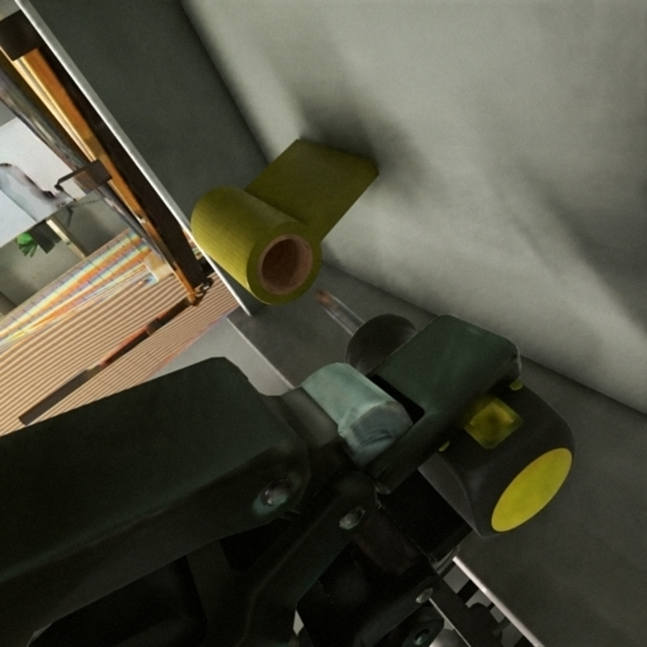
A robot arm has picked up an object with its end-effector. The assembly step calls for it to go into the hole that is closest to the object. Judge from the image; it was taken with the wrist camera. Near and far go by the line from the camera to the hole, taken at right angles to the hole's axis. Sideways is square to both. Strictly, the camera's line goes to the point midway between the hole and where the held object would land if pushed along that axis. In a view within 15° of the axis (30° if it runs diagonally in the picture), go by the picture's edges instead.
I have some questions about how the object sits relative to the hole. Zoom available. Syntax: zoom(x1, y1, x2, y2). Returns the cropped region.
zoom(200, 140, 460, 400)
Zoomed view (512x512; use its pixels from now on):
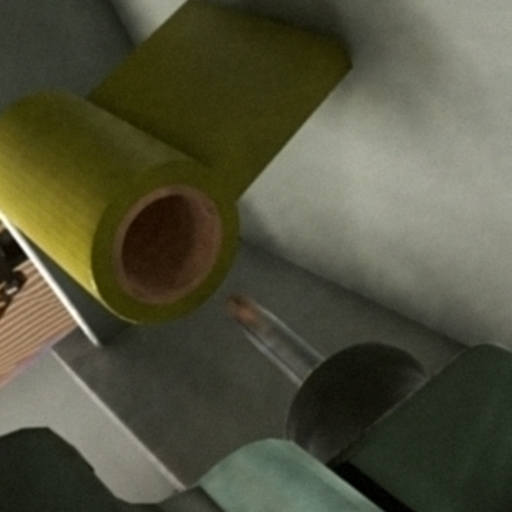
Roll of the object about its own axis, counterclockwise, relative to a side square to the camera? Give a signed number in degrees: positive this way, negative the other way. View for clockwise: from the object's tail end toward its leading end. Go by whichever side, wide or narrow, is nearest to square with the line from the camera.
-4.4
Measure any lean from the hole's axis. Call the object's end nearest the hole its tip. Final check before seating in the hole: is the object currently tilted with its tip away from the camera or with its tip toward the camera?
It is tilted with its tip 5.3° away from the camera.
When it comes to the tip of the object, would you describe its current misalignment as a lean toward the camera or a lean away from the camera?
Away
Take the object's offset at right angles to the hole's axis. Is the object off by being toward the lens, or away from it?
Away from the lens, 11.6 mm.
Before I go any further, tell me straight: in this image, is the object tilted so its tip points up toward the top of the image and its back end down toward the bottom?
Yes
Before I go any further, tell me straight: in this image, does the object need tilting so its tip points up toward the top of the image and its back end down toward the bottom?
No
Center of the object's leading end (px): (227, 296)
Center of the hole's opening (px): (168, 246)
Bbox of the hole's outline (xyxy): [121, 194, 213, 295]
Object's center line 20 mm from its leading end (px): (279, 344)
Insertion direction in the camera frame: [-0.55, -0.44, 0.70]
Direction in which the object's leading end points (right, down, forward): [-0.45, -0.46, 0.76]
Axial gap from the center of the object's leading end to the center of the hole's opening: 0.84 cm
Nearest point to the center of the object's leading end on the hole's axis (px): (192, 263)
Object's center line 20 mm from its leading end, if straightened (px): (291, 342)
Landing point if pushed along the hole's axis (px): (204, 279)
